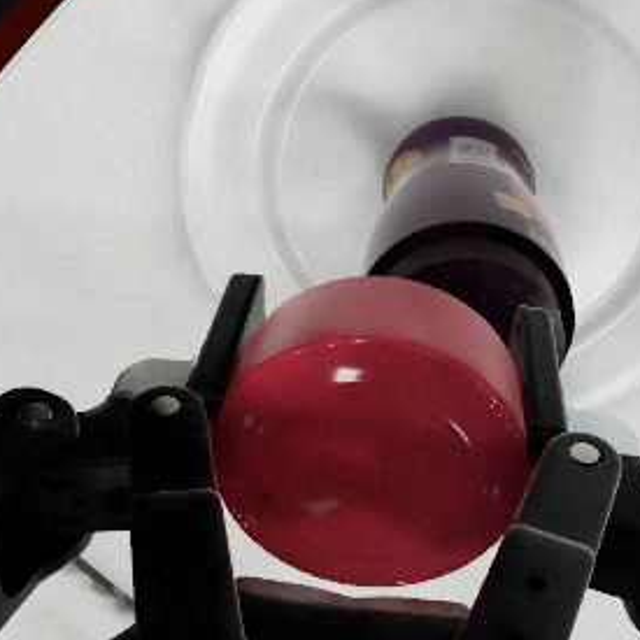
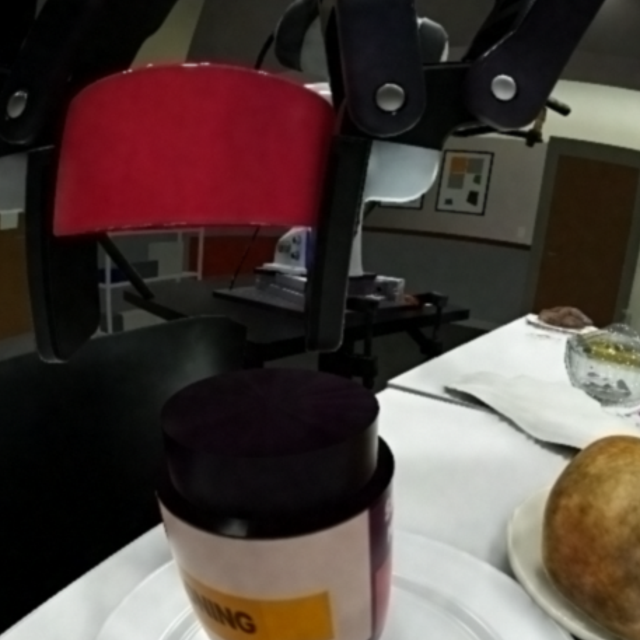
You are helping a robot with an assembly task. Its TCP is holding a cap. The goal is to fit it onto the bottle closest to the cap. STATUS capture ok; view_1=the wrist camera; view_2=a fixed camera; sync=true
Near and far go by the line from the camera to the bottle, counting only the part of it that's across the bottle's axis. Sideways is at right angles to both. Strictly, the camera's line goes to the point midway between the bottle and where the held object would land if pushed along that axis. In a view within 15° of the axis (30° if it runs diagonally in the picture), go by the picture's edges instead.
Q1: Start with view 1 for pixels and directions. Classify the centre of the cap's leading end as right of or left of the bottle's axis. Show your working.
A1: Leading end at (377, 403), bottle at (465, 350)
Gap along the axis ≈ 31.6 mm
Pushed straight on, it lands at (388, 320)
Its miss has a component of 78.6 px left
Scale that way ≈ 4.82 px/mm
Offset = 78.6 / 4.82 = 16.3 mm
Final answer: Left
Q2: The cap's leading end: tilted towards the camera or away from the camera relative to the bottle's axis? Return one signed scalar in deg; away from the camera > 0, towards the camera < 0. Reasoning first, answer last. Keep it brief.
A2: Leading end at (377, 403)
20 mm back along its center line: (368, 472)
If it were straight, that would be at (368, 472)
The difference has a component of 0.7 px away from the camera
At about 5.06 px/mm, that's 0.7 / 5.06 = 0.1 mm
Its rear end leans asin(0.1 / 20) = 0° that way
Final answer: 0
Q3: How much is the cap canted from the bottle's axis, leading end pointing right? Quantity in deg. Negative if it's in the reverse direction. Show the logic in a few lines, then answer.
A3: Leading end at (377, 403)
20 mm back along its center line: (368, 472)
If it were straight, that would be at (368, 472)
The difference has a component of 0.1 px right
At about 6.42 px/mm, that's 0.1 / 6.42 = 0.0 mm
Its rear end leans asin(0.0 / 20) = 0° that way
Final answer: 0
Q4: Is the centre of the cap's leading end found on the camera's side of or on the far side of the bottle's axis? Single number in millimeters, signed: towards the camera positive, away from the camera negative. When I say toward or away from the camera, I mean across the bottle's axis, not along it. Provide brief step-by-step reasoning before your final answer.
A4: View 1: leading end at (377, 403), bottle at (465, 350)
View 2: leading end at (186, 226), bottle at (269, 401)
Let g be the gap along the axis, d the offset away from view 1's camera, and s the offset to the right in view 1
s ≈ -16.3 mm
In view 1 it looks 8.8 mm out along the axis: 0.49 g + 0.87 d + 0.08 s = 8.8
In view 2 it looks 31.3 mm out along the axis: 0.93 g - 0.37 d + 0.02 s = 31.3
Solving: g = 31.6 mm, d = -6.2 mm
Final answer: 6.2
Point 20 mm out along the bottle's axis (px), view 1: (467, 401)
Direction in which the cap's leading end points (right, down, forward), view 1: [0.07, -0.37, 0.92]
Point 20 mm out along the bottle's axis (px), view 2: (269, 292)
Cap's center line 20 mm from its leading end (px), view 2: (201, 117)
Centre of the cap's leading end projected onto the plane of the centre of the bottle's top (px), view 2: (188, 395)
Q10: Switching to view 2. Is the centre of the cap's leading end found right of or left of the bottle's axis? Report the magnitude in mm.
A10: Left, 15.9 mm
